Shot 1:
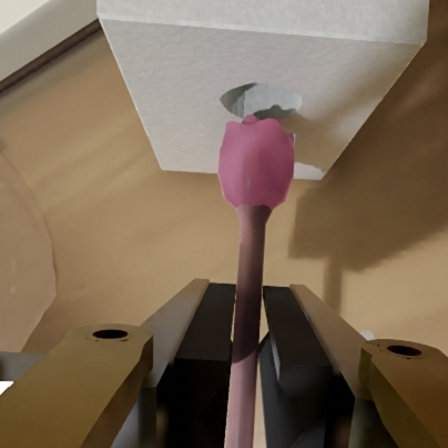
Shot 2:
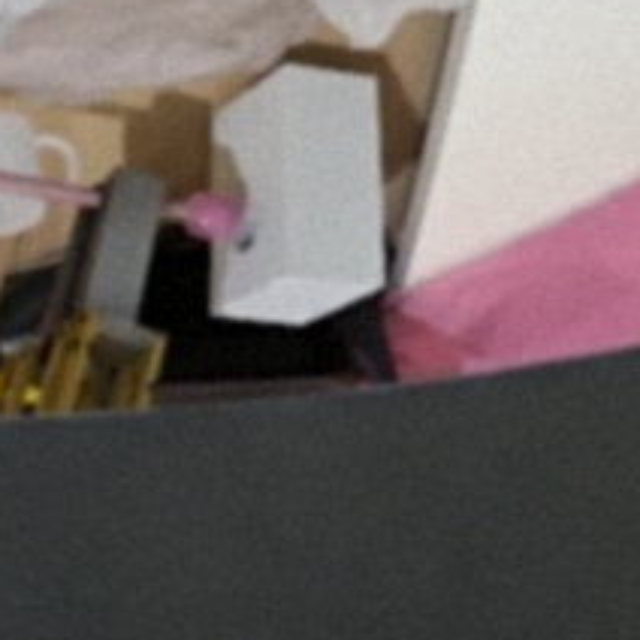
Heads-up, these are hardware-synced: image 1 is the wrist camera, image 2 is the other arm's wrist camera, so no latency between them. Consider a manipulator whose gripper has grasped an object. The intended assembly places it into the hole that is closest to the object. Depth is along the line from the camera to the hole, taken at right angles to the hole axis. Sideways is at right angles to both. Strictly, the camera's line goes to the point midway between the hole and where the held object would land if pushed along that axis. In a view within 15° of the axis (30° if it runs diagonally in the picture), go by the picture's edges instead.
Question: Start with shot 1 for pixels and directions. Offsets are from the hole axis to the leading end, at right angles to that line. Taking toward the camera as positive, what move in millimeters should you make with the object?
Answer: 3.2 mm
